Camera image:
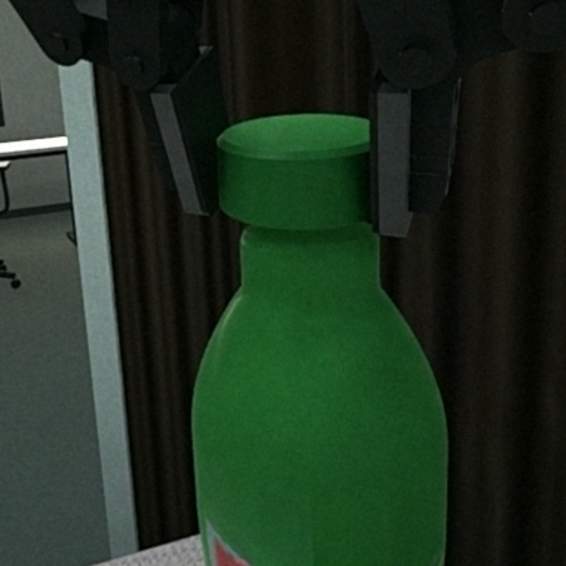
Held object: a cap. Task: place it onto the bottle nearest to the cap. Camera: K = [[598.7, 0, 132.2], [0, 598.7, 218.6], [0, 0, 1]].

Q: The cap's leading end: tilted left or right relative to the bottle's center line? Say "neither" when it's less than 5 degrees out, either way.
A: neither
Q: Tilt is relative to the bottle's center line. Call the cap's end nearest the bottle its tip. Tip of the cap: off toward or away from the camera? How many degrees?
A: Away, 9°
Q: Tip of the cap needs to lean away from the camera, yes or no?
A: No
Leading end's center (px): [299, 199]
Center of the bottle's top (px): [307, 229]
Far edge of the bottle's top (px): [306, 215]
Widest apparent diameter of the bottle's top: 136 px
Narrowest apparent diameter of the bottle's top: 31 px
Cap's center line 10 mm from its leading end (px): [299, 160]
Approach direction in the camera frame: [0.09, 0.98, 0.20]
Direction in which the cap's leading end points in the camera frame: [0.09, 0.93, 0.35]
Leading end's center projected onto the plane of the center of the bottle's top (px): [300, 231]
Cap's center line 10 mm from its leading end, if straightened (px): [298, 159]
